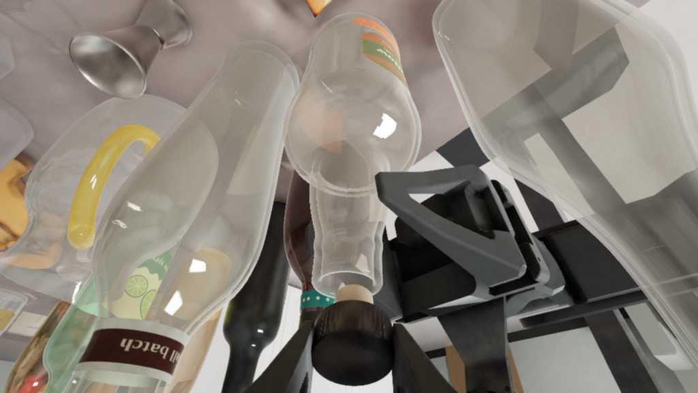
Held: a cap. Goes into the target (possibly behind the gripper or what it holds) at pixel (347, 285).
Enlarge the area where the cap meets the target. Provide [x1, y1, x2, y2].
[240, 233, 400, 393]
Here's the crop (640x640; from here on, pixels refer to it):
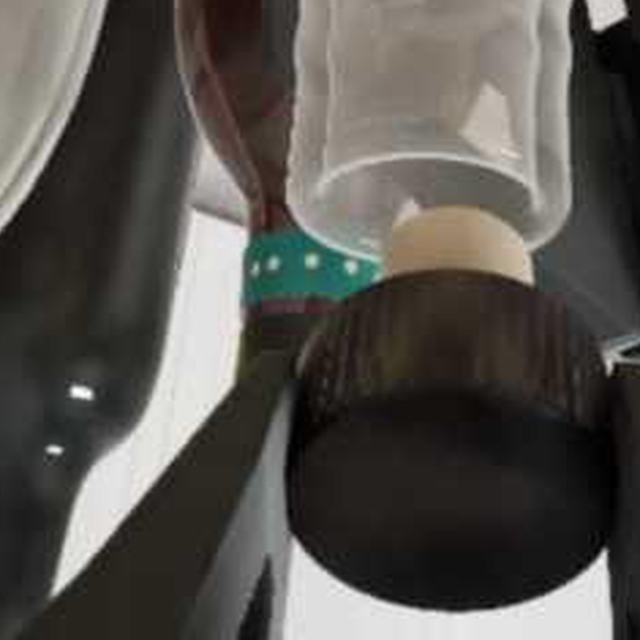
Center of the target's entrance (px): x=427, y=210
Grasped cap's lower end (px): x=455, y=259
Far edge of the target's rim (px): x=427, y=255
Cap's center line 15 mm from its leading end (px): x=452, y=382
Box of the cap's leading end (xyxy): [380, 201, 530, 314]
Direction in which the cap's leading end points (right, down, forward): [0.03, -0.42, 0.91]
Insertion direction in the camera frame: [0.03, -0.75, 0.67]
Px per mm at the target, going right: 9.5
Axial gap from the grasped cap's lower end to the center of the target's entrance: 5.2 mm
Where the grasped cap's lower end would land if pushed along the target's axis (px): x=456, y=210
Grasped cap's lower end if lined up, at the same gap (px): x=426, y=259
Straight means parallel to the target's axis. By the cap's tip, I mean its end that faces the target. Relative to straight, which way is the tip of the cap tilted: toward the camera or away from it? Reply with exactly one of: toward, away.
away
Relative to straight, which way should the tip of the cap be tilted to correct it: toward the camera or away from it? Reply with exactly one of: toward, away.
toward
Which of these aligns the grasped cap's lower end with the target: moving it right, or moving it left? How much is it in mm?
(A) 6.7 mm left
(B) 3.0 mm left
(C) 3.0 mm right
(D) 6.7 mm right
B
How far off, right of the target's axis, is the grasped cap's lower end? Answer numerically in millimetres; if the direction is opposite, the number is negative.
+3.0
